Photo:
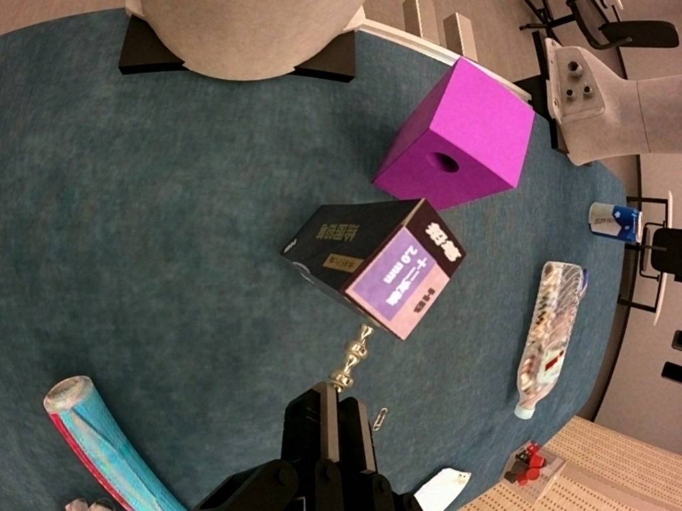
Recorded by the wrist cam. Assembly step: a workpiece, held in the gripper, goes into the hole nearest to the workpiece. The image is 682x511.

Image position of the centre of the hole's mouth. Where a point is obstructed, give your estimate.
(442, 162)

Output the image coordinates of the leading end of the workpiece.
(368, 325)

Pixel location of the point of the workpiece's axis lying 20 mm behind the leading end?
(349, 361)

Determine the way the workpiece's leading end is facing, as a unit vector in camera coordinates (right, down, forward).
[0.46, -0.78, 0.43]

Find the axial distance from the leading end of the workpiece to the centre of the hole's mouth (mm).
91

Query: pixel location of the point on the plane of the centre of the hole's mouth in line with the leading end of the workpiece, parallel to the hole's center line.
(440, 167)

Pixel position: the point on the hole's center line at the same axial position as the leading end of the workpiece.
(367, 327)

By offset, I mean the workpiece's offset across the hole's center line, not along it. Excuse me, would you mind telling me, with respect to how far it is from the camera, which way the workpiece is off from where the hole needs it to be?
Too far from the camera

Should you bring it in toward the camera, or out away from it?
In toward the camera

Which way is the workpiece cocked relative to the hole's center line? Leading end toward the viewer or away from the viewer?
away

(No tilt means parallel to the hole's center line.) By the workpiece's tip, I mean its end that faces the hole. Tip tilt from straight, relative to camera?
22° away from the camera.
